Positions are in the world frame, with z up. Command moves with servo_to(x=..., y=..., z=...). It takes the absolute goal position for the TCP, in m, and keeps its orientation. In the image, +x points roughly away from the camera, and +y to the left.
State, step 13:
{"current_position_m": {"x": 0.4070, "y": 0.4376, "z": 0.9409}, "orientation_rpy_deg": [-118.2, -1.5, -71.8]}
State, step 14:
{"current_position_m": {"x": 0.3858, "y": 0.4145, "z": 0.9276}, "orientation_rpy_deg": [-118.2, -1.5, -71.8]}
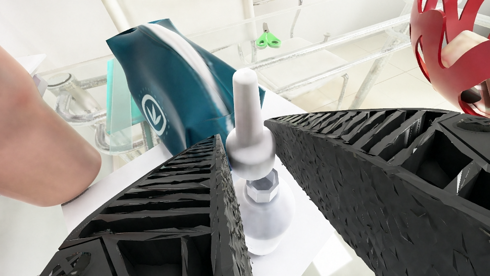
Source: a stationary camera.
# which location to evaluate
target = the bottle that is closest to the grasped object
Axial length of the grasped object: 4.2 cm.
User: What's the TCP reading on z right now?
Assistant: 0.9276 m
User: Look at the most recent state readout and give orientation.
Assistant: [-118.2, -1.5, -71.8]
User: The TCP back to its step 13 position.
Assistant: servo_to(x=0.4070, y=0.4376, z=0.9409)
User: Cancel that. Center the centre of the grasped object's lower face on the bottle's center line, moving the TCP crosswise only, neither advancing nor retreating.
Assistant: servo_to(x=0.3800, y=0.4102, z=0.9276)
